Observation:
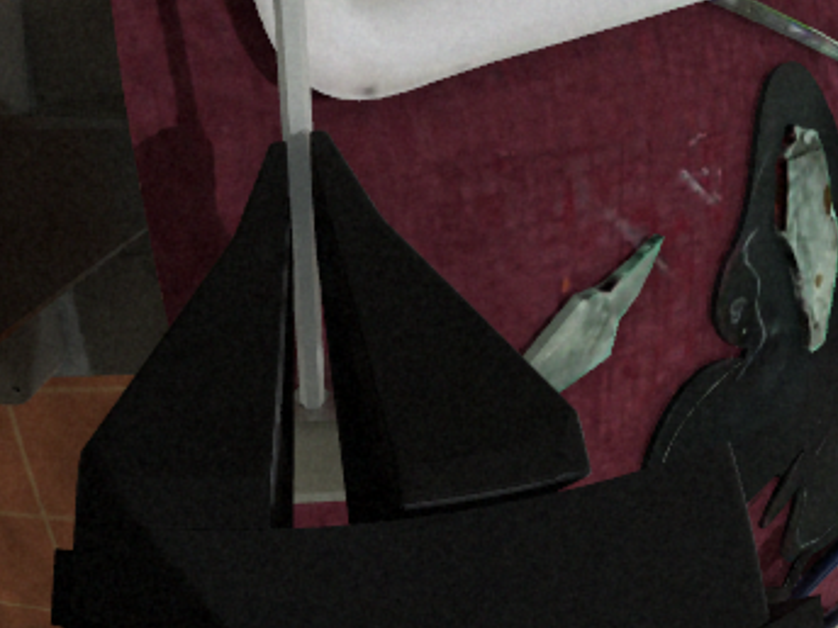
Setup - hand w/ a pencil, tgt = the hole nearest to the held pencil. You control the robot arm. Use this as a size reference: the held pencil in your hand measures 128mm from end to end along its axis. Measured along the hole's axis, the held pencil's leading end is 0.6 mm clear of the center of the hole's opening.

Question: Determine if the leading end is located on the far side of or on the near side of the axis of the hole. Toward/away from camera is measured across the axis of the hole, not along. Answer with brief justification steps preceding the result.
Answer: Leading end at [312, 401], hole at [310, 394]
Gap along the axis ≈ 0.6 mm
Pushed straight in, it lands at [312, 403]
Its miss has a component of 8.4 px to the near side
Scale that way ≈ 2.46 px/mm
Offset = 8.4 / 2.46 = 3.4 mm
Answer: near side
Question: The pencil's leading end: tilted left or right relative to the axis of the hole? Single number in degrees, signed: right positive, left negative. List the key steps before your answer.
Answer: Leading end at [312, 401]
50 mm back along its center line: [302, 225]
If it were straight, that would be at [308, 224]
The difference has a component of 6.0 px left
At about 4.64 px/mm, that's 6.0 / 4.64 = 1.3 mm
Its rear end leans asin(1.3 / 50) = 1° that way, so its leading end points right
Answer: 1
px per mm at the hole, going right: 3.8
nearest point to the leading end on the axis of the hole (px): [310, 393]
